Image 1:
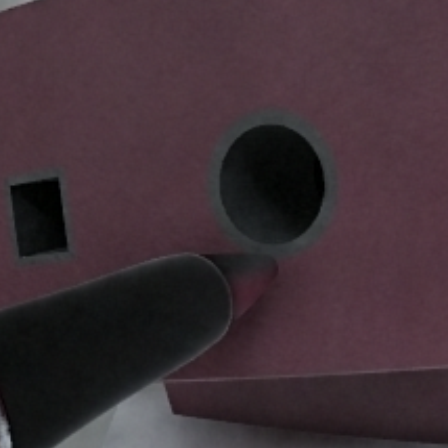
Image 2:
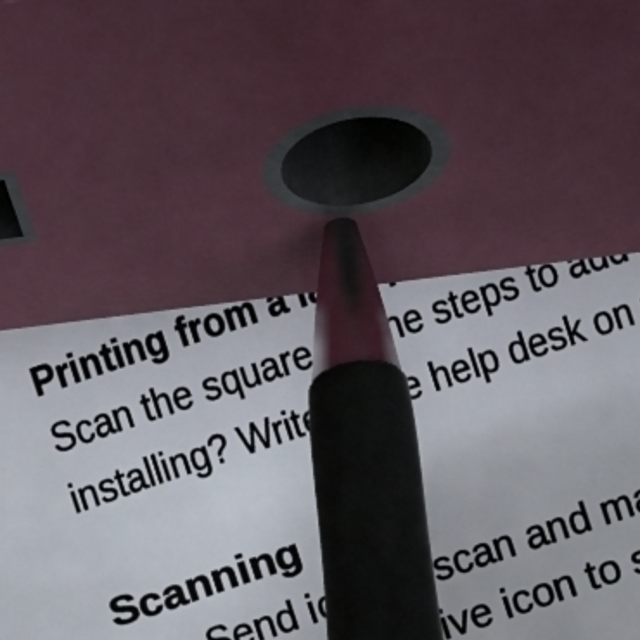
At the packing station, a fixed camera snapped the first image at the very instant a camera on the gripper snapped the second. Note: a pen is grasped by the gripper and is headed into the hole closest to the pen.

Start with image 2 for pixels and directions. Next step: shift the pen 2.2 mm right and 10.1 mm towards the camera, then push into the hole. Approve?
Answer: Yes. It's already straight, so go ahead.
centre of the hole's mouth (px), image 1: [270, 184]
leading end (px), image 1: [266, 267]
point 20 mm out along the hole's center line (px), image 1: [187, 197]
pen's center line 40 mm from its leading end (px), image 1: [69, 357]
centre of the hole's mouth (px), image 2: [355, 163]
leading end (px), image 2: [340, 226]
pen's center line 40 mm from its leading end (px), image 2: [377, 579]
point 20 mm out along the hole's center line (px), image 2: [374, 339]
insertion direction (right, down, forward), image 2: [-0.03, -0.95, 0.32]
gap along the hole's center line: 0.6 mm
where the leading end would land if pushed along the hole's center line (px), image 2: [339, 221]
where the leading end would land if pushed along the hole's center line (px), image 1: [268, 267]

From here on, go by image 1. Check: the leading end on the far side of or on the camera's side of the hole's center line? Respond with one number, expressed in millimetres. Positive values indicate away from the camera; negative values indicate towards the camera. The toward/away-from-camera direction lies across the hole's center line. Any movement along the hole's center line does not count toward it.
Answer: 3.1

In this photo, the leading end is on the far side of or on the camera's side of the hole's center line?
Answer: far side
